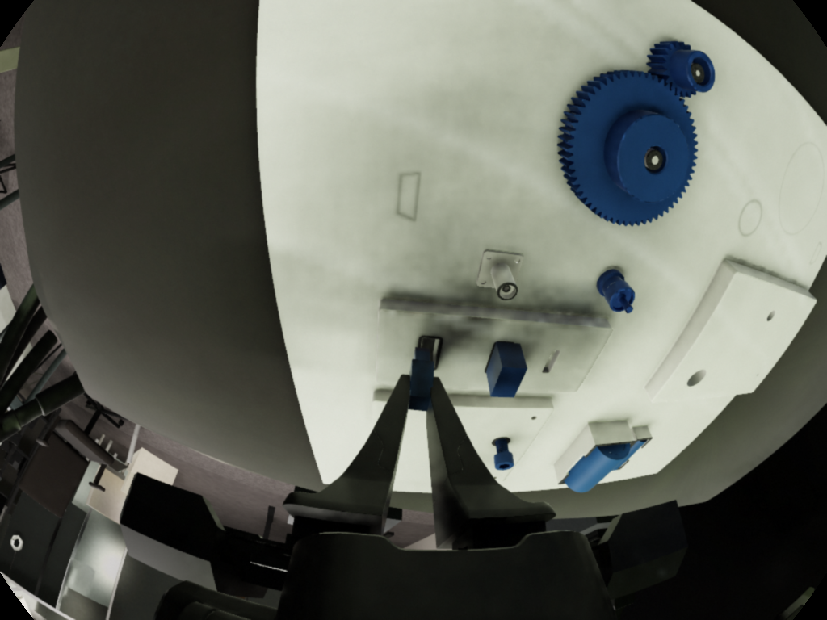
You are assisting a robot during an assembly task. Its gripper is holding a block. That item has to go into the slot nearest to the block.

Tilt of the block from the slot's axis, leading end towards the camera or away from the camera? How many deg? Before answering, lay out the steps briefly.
If it were straight, the block would be seen about 46° from end-on
It's seen about 45° from end-on
Its back end leans 46 - 45 = 1° towards the camera, so its leading end points away from the camera
Answer: 1° away
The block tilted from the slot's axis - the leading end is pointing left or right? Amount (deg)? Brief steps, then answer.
Leading end at (419,361)
20 mm back along its center line: (419,393)
If it were straight, that would be at (419,394)
The difference has a component of 0.2 px right
At about 2.29 px/mm, that's 0.2 / 2.29 = 0.1 mm
Its back end leans asin(0.1 / 20) = 0° that way
Answer: 0°
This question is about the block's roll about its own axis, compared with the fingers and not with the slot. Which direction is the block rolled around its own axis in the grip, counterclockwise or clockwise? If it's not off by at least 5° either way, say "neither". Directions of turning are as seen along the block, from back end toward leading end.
neither
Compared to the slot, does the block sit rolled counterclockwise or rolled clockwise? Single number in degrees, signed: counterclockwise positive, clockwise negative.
-3
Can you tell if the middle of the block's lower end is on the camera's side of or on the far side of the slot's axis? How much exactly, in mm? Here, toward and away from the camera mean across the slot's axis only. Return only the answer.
3.1 mm to the far side
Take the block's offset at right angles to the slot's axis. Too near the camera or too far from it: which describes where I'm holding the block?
Too far from it.
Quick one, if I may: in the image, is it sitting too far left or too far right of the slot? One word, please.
left
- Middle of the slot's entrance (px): (428,353)
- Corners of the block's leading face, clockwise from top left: (415,346), (429,348), (423,375), (409,373)
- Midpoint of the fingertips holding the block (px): (416,382)
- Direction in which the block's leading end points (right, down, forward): [0.01, -0.59, 0.81]
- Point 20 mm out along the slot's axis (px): (429,386)
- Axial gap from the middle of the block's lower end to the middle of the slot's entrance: 2.1 mm
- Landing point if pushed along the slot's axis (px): (419,358)
